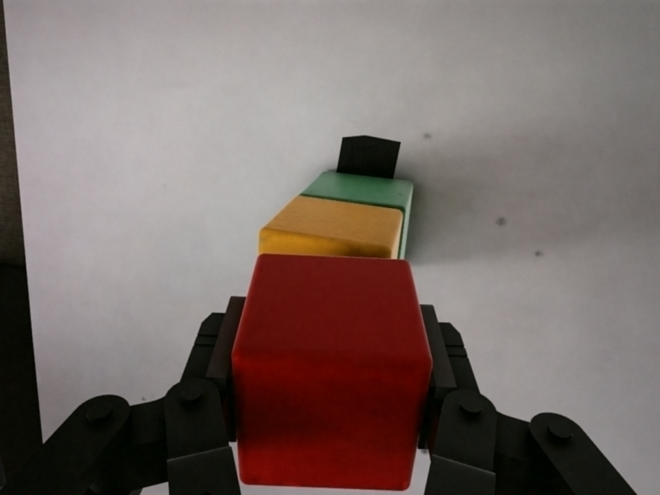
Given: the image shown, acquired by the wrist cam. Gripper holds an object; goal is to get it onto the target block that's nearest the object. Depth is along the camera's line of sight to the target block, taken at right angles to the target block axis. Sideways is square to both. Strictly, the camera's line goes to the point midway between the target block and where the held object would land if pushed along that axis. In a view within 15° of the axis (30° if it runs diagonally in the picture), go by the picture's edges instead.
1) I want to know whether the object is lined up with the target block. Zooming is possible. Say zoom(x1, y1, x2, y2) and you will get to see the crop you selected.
zoom(180, 50, 570, 440)
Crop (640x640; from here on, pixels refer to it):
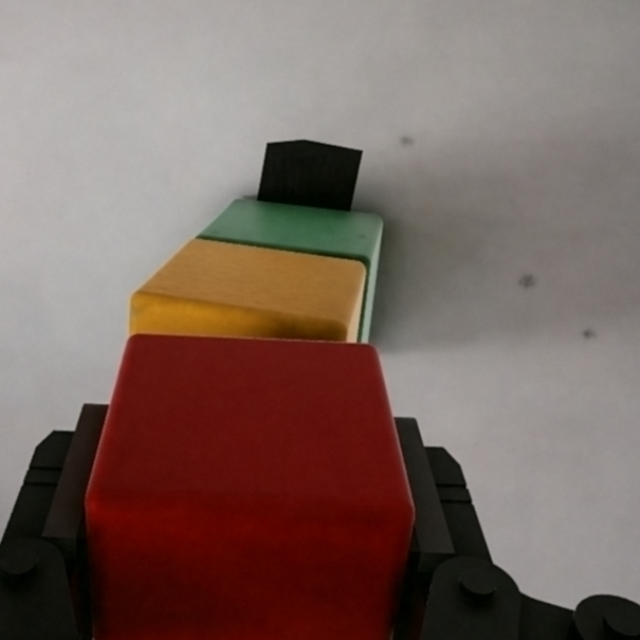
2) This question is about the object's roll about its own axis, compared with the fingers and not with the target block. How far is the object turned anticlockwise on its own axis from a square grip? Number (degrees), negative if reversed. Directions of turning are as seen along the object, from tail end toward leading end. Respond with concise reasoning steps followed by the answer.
Across its leading end, its midline runs from [131, 431] to [363, 441]
Square in the fingers, that would run from [131, 430] to [363, 441]
So it's rolled about 0°
Final answer: 0
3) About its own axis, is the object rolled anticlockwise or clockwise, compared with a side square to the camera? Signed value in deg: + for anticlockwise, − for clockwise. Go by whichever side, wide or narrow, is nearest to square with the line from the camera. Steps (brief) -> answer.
Across its leading end, its midline runs from [131, 431] to [363, 441]
Square to the camera, that would run from [131, 433] to [363, 438]
So it's rolled about 2° clockwise
Final answer: -2
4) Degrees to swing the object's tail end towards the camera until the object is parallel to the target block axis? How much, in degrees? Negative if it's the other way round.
3
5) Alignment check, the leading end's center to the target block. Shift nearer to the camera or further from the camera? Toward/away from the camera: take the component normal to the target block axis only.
Further
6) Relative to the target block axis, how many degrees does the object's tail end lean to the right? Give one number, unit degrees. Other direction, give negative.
14
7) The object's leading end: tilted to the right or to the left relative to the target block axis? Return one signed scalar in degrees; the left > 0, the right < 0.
14
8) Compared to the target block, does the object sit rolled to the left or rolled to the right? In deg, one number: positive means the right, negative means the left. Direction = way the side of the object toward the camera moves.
-1
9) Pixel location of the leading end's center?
[247, 436]
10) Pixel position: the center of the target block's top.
[226, 410]
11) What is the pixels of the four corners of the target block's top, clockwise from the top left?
[127, 294], [346, 327], [320, 520], [122, 482]
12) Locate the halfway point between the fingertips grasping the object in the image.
[246, 464]
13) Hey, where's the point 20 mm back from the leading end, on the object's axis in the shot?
[246, 503]
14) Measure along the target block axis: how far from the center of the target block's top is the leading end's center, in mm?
14.6 mm
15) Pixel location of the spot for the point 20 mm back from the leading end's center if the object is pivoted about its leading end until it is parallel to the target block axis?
[223, 488]
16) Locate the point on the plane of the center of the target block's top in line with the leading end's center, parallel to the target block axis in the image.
[261, 404]
